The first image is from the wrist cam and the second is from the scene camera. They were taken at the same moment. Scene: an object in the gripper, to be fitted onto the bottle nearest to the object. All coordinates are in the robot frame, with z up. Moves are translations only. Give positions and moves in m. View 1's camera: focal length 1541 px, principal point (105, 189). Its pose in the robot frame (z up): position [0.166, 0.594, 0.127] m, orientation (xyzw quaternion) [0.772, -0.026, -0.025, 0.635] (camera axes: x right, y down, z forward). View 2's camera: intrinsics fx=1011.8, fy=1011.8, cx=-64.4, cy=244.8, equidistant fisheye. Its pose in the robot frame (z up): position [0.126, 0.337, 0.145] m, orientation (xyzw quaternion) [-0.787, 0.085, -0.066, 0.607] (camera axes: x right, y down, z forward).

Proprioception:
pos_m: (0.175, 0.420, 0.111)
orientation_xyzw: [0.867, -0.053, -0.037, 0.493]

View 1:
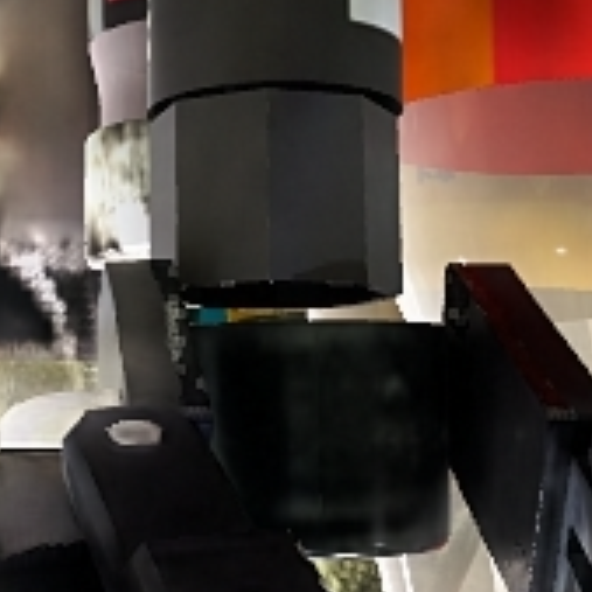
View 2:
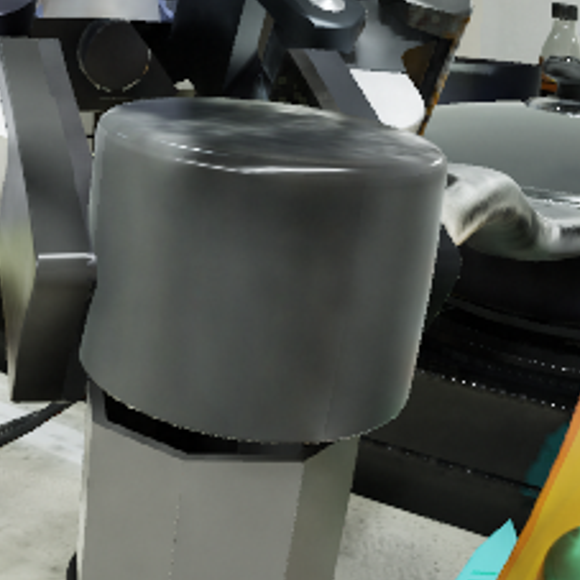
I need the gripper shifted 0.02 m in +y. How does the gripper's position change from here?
(0.000, 0.020, 0.000)
